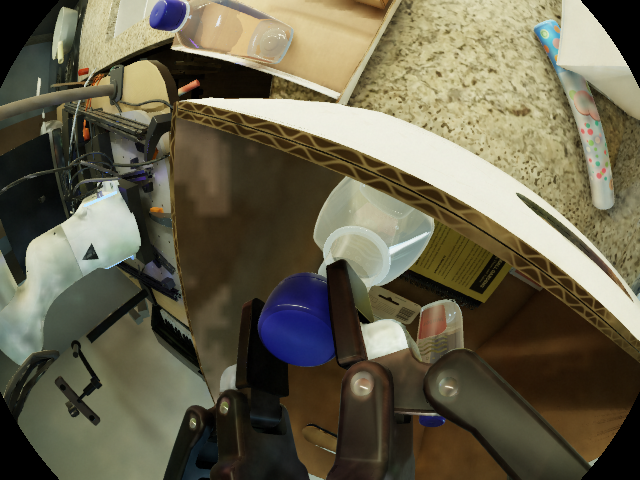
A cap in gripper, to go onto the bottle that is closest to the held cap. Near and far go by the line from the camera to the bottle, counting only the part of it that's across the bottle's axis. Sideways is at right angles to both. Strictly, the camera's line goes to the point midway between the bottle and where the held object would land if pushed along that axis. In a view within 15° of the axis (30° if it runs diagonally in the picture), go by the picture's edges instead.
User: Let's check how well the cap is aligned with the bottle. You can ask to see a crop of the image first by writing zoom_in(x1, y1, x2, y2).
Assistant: zoom_in(230, 170, 400, 340)
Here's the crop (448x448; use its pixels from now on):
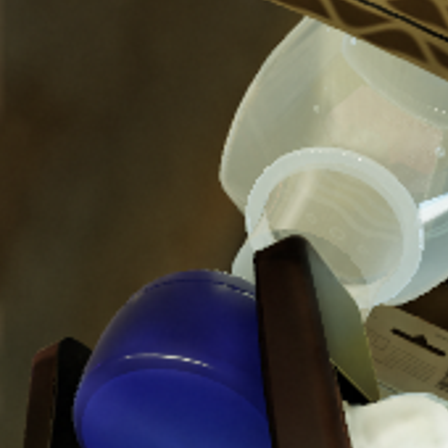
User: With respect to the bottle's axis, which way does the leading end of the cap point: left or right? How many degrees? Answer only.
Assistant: Left, 9.5°
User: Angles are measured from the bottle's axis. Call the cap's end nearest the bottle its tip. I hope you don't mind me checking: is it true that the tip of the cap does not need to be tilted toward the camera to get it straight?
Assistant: No
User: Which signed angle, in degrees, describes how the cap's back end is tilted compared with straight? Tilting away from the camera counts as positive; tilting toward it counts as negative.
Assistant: -14.4°
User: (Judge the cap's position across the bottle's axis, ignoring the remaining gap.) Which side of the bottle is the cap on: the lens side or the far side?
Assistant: the far side
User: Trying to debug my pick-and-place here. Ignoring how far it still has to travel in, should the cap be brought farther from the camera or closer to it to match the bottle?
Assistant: Closer
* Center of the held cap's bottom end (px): (210, 354)
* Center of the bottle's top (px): (299, 293)
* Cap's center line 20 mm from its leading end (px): (181, 439)
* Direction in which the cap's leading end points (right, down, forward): [0.15, -0.32, 0.93]
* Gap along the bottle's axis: 1.20 cm
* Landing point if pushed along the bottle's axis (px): (241, 309)
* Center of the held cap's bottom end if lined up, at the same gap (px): (272, 341)
